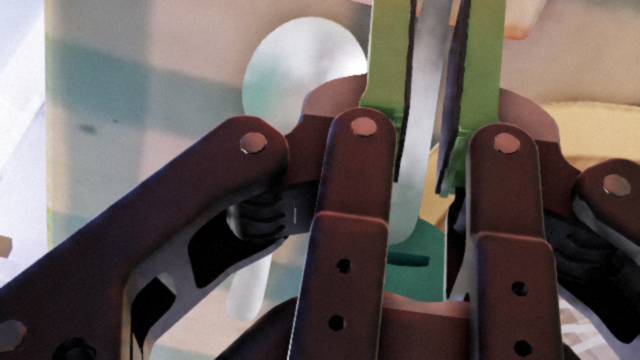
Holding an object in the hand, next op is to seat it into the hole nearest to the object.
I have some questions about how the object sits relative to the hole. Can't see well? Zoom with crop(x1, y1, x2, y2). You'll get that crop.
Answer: crop(300, 110, 490, 300)
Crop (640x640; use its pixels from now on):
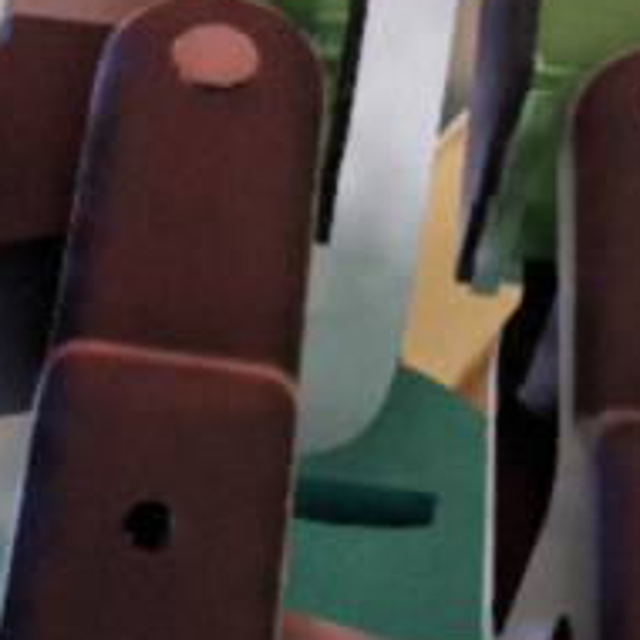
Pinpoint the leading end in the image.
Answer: [288, 449]
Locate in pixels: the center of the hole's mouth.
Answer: [333, 502]
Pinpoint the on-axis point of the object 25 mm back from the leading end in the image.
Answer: [323, 282]
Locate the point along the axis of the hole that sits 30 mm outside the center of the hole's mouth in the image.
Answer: [384, 280]
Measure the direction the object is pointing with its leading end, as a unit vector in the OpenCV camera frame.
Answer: [-0.05, 0.63, 0.77]
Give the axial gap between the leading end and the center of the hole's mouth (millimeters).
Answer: 1.1
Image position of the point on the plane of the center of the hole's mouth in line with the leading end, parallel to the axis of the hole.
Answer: [287, 456]
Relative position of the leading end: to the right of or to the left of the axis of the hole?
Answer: Left
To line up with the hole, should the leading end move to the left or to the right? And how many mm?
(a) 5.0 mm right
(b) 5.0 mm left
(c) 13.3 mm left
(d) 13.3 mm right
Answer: a
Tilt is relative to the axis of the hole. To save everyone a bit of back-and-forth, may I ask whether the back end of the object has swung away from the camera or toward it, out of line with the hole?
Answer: Toward
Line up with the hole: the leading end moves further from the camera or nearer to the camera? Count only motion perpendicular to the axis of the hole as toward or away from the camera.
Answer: Nearer
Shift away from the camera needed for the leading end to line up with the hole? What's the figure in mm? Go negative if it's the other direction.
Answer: -4.1
